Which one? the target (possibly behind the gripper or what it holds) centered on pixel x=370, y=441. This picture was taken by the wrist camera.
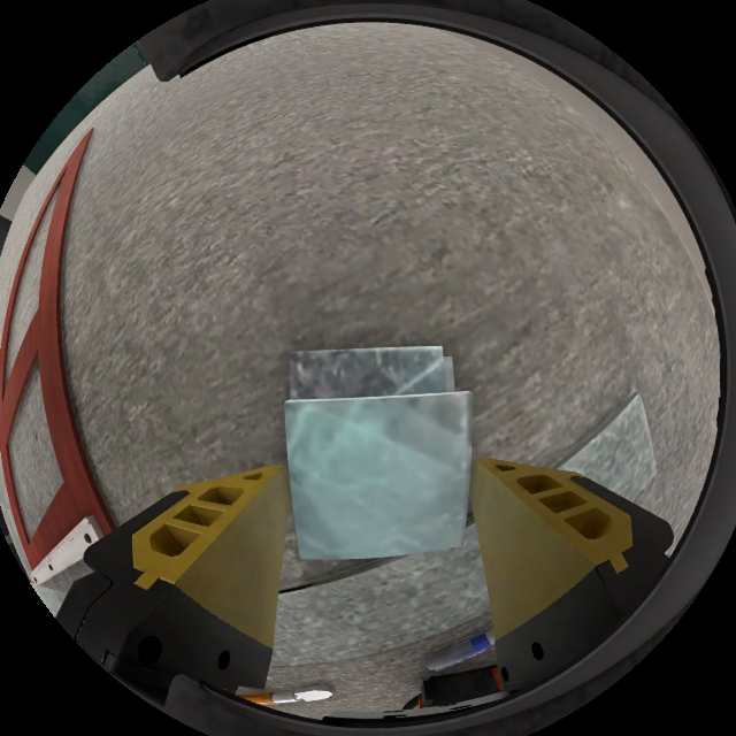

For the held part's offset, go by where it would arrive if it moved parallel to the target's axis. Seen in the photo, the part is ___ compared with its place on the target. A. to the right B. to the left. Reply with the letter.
A

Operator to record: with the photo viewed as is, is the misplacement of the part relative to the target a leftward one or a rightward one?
Rightward

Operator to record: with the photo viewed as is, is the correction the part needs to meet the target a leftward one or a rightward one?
Leftward

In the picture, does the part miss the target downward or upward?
It misses downward in the picture.

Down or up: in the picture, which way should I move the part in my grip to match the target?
up

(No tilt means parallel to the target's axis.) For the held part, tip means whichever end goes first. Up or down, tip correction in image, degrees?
Down 7°

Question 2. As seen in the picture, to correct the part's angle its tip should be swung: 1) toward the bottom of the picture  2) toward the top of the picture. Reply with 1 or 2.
1

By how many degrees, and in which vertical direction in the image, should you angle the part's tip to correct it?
7° down
